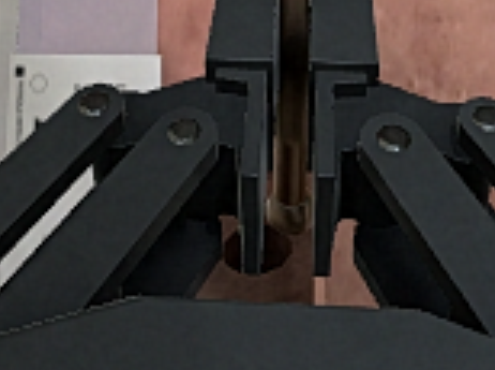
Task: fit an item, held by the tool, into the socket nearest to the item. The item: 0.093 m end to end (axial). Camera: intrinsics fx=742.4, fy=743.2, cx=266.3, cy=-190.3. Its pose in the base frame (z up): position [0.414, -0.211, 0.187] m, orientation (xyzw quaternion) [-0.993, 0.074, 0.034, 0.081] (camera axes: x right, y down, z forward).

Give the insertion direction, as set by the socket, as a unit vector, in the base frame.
[-0.09, -0.96, -0.27]
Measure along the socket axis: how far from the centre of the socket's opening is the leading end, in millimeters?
5.7 mm
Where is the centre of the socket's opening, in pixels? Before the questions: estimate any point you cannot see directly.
(256, 248)
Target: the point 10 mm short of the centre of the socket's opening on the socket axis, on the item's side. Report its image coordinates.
(252, 190)
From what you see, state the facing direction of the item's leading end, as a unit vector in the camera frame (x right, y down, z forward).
[0.01, 0.90, 0.43]
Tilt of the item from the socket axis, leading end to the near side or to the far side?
Far side
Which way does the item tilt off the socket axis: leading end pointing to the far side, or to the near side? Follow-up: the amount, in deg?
Far side, 19°
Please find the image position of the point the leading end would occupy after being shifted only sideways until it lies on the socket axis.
(254, 215)
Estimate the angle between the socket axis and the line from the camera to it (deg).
53°
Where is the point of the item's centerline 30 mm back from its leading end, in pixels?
(292, 72)
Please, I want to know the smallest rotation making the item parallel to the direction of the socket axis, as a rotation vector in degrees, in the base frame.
[-18, 1, 4]
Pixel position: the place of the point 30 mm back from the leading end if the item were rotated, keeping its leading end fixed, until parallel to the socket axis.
(279, 33)
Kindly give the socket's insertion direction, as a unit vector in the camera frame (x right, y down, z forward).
[0.07, 0.99, 0.12]
